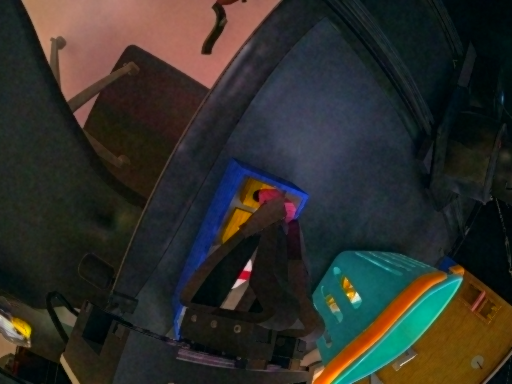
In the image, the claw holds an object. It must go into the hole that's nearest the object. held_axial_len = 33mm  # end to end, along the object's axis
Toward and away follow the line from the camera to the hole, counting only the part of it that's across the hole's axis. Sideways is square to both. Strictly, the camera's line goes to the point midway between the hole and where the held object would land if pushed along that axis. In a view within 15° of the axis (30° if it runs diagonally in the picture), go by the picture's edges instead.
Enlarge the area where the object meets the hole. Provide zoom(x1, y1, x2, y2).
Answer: zoom(210, 140, 310, 240)
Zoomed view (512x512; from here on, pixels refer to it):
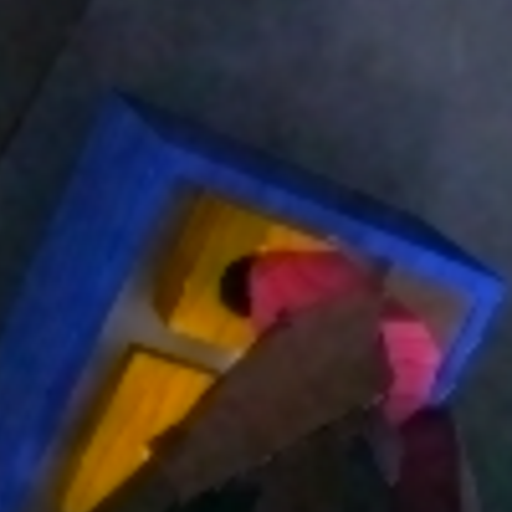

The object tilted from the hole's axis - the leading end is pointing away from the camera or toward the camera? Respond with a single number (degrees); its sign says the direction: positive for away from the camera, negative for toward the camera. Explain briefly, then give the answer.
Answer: If it were straight, the object would be seen about 31° from end-on
It's seen about 36° from end-on
Its back end leans 36 - 31 = 5° away from the camera, so its leading end points toward the camera
So: -5

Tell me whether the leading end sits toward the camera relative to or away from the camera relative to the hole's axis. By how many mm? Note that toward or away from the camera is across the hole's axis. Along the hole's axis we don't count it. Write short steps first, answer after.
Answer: Leading end at (272,272), hole at (254,287)
Gap along the axis ≈ 8.7 mm
Pushed straight in, it lands at (252,251)
Its miss has a component of 28.3 px toward the camera
Scale that way ≈ 5.49 px/mm
Offset = 28.3 / 5.49 = 5.2 mm
So: Toward, 5.2 mm

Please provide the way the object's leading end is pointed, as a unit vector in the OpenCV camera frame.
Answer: [-0.40, -0.41, 0.82]

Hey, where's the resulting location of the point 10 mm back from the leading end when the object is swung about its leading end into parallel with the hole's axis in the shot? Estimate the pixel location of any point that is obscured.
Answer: (297,299)
